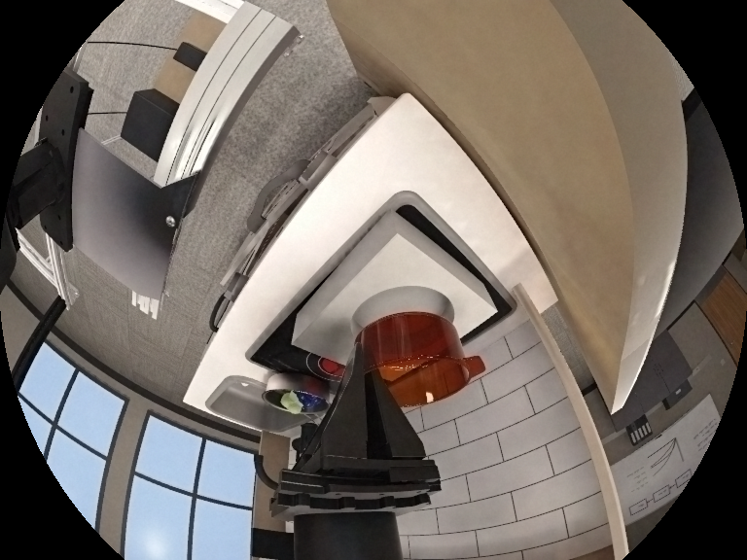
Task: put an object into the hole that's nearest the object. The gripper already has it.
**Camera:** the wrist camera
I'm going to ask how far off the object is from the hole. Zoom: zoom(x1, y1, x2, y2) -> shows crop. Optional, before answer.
zoom(300, 240, 480, 420)
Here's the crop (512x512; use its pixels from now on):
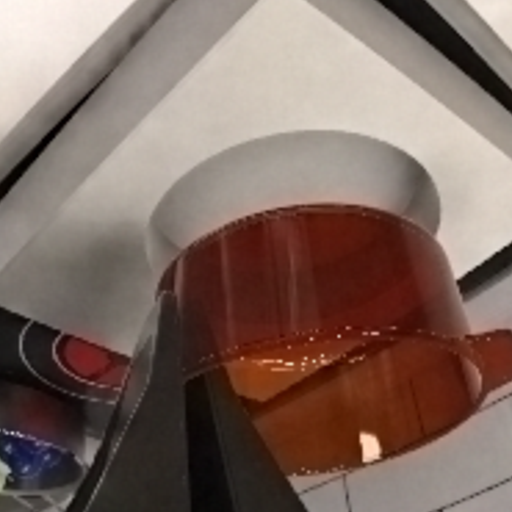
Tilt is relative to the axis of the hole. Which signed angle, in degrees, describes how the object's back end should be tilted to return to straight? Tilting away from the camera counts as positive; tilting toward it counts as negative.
-2°
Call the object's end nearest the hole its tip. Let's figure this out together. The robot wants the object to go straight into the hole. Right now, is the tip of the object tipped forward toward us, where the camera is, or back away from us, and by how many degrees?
Forward toward us, 2 degrees.
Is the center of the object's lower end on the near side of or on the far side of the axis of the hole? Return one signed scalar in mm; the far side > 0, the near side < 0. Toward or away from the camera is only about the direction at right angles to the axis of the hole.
7
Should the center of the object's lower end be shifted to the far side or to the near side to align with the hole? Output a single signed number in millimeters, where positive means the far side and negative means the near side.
-7
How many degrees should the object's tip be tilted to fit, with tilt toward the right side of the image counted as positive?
-2°
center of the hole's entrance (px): [296, 242]
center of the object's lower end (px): [303, 291]
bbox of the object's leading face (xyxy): [157, 198, 444, 359]
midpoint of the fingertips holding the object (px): [173, 310]
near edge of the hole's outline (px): [276, 133]
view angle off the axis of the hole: 51°
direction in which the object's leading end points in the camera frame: [-0.03, -0.68, 0.73]
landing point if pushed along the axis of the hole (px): [296, 256]
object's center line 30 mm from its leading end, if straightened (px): [318, 387]
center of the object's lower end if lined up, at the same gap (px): [302, 277]
